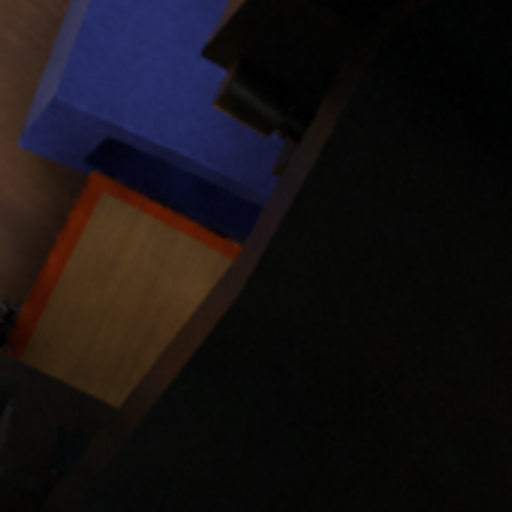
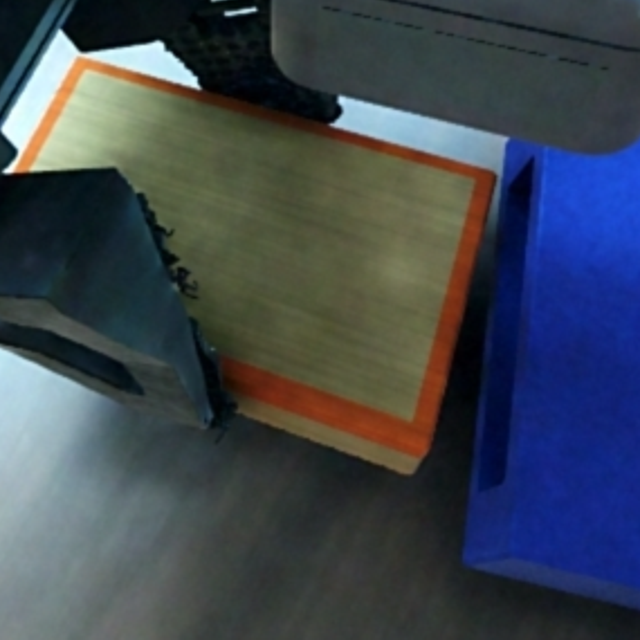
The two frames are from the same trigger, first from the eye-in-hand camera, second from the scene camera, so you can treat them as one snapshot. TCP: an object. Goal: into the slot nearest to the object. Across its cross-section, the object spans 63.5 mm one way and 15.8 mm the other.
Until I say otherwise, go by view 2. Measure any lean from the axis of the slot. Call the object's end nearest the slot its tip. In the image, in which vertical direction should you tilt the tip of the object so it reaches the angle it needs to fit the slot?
Up
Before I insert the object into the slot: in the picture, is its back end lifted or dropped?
Lifted
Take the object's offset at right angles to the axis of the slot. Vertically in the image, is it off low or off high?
Low
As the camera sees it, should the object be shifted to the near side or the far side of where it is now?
the near side
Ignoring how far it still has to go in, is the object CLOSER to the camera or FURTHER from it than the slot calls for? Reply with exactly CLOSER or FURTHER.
FURTHER
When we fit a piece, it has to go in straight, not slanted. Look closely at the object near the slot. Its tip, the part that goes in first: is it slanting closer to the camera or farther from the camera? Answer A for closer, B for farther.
A
